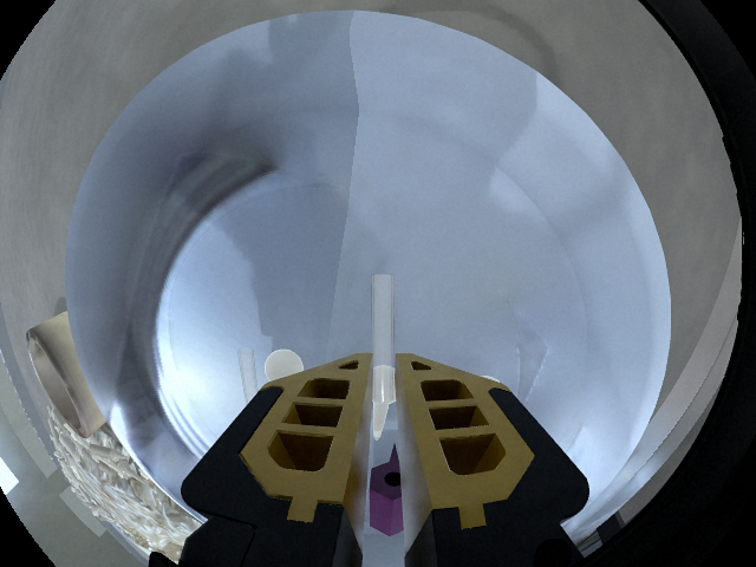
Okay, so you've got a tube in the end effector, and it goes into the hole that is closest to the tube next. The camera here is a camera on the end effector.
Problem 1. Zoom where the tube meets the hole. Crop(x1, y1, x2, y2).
crop(290, 300, 550, 560)
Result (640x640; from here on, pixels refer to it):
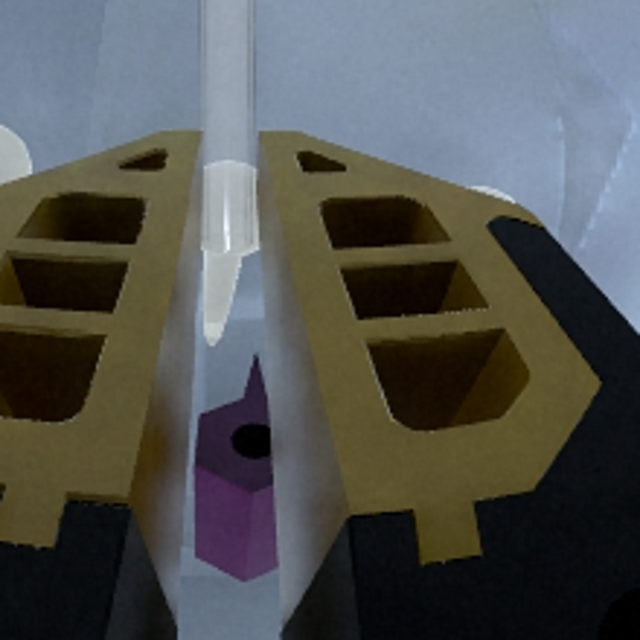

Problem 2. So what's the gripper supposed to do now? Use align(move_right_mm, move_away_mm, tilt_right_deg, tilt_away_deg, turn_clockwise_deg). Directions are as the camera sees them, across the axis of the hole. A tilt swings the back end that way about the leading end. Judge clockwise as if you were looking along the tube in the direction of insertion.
align(5.5, -1.5, 1, -12, 0)

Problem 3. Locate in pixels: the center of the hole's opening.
(254, 440)

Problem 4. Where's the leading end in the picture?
(226, 242)

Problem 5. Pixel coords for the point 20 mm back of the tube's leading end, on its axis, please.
(227, 102)

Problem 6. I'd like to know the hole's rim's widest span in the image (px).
48

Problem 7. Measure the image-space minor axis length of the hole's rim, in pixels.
35

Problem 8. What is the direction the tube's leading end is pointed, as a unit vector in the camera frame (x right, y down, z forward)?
[0.00, 1.00, 0.08]

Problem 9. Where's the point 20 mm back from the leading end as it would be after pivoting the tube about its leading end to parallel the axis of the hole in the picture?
(229, 114)

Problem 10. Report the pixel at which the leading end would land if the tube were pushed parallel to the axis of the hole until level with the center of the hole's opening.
(222, 432)

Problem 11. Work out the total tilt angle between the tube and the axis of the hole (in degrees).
11.8
